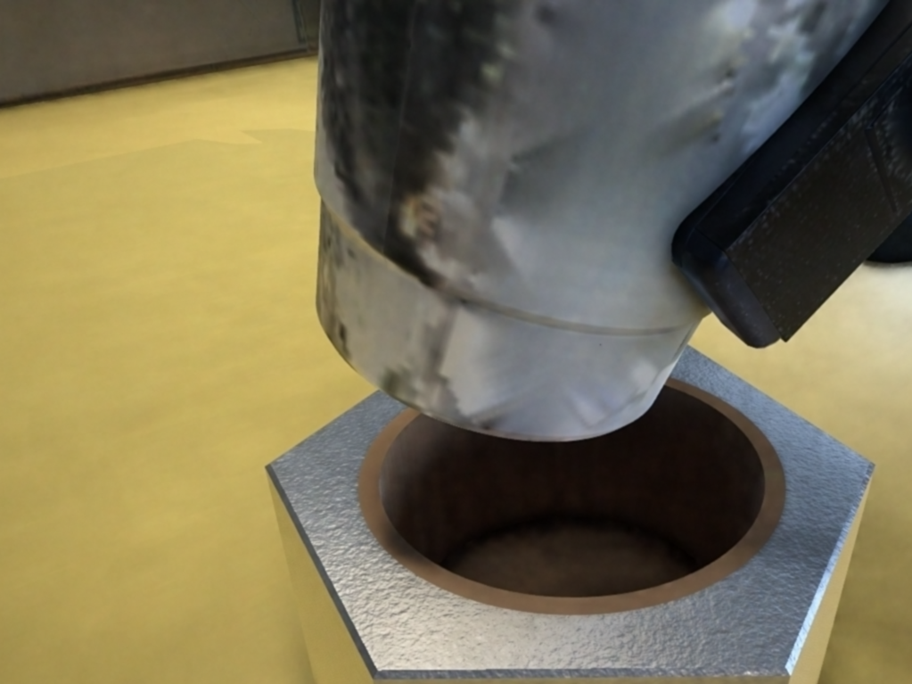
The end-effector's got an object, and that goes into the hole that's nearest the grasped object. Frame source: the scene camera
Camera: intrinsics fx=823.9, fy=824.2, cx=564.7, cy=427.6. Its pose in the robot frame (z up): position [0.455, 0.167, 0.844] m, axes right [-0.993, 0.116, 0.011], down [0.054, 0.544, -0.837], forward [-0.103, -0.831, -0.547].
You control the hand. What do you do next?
Tilt the object's upper end 17° left, pivoting on its lower end. Move the object 12 mm right and 3 mm away from the camera. Then push it straight in.
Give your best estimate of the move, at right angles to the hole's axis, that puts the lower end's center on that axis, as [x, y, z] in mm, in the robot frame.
[-12.1, -1.9, 0.0]
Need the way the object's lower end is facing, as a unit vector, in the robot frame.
[0.29, -0.05, -0.96]
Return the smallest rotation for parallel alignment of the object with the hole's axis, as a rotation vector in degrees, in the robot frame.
[3, 17, 0]
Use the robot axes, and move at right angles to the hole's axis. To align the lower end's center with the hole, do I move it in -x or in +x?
-x
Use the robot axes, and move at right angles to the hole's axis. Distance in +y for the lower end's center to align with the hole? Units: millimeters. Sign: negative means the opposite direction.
-2
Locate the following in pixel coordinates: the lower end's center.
(492, 342)
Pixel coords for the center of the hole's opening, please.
(572, 462)
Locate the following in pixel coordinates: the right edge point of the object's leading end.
(651, 383)
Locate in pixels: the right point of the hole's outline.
(761, 460)
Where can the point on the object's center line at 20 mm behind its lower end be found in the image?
(532, 211)
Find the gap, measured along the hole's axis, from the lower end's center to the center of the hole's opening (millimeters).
23
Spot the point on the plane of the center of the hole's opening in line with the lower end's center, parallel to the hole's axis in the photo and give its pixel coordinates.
(497, 474)
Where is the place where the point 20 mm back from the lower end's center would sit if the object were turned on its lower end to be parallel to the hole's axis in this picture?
(486, 203)
